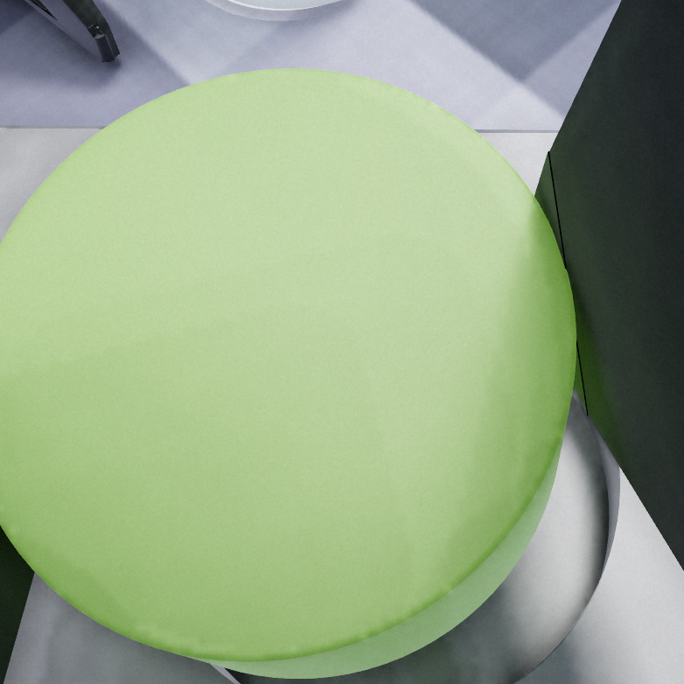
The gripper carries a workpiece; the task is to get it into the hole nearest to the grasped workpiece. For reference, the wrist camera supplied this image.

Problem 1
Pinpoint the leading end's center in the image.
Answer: (300,404)

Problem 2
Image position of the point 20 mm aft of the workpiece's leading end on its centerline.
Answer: (257,332)

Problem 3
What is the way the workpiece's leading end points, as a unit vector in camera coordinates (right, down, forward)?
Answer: [0.19, 0.43, 0.88]

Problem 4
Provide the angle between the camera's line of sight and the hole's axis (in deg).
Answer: 18.8°

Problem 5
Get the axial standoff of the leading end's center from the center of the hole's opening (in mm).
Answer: 16.9 mm

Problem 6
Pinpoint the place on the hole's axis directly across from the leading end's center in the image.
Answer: (347,405)

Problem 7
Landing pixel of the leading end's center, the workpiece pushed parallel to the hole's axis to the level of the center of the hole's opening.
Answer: (324,458)

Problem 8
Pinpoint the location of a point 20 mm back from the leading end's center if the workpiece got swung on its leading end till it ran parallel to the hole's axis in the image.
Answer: (259,316)

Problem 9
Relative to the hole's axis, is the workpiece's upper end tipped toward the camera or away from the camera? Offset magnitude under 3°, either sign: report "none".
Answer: toward

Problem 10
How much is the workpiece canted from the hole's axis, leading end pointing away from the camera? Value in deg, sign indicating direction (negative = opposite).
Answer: 3.7

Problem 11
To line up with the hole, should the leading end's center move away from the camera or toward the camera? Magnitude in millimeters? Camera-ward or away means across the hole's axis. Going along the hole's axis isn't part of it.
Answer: toward, 2.0 mm

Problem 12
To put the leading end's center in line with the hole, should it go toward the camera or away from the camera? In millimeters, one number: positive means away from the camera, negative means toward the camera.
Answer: -2.0

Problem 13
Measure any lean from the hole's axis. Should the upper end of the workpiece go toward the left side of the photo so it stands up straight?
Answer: No

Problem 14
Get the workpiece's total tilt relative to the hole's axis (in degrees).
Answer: 4.1°
